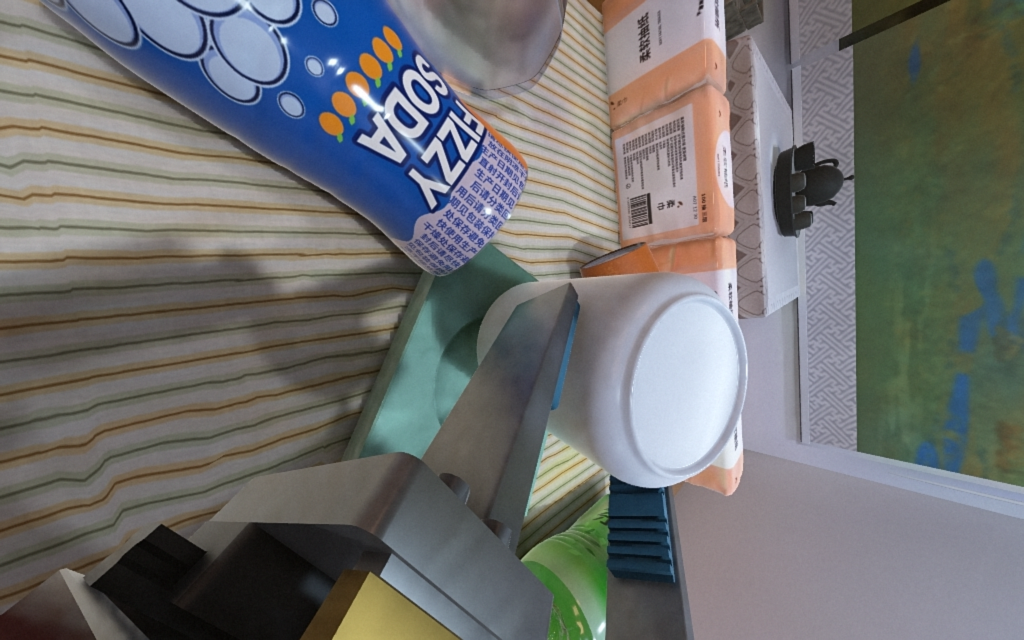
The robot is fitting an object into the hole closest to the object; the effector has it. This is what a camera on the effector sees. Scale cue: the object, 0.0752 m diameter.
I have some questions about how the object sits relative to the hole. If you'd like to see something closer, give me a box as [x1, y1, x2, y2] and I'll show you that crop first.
[320, 100, 860, 640]
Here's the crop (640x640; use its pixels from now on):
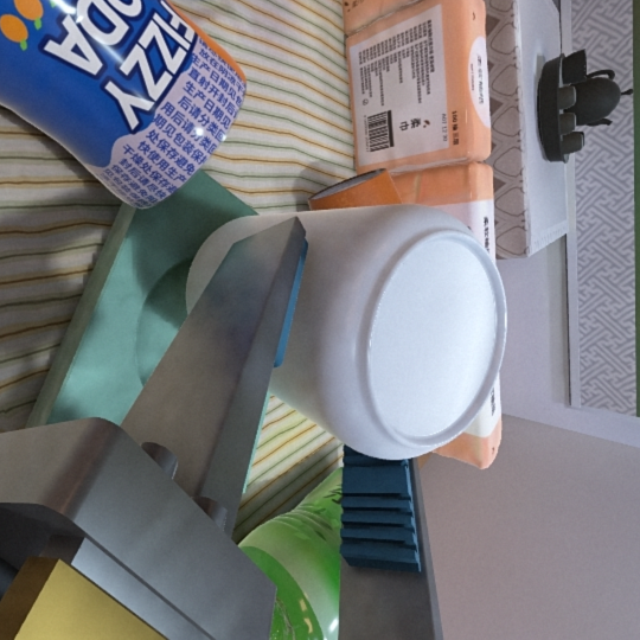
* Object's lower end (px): (255, 290)
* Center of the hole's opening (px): (207, 334)
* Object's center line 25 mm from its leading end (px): (284, 298)
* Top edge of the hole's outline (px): (219, 255)
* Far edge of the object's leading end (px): (312, 303)
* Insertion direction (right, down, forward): [-0.67, 0.00, 0.74]
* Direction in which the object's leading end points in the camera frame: [-0.44, -0.06, 0.89]
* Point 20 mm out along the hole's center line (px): (235, 340)
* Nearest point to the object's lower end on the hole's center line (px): (222, 337)
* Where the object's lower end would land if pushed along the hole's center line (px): (240, 289)
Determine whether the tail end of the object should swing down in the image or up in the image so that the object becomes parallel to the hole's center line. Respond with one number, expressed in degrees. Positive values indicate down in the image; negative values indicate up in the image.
-7
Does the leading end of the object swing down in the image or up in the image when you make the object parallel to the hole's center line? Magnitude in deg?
7 deg down
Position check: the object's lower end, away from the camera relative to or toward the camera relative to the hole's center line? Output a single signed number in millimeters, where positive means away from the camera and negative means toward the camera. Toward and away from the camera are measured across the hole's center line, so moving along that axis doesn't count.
17.8
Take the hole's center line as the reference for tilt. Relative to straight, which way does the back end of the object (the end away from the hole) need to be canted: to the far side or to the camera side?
Far side
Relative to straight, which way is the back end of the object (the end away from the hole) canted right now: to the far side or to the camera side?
Camera side
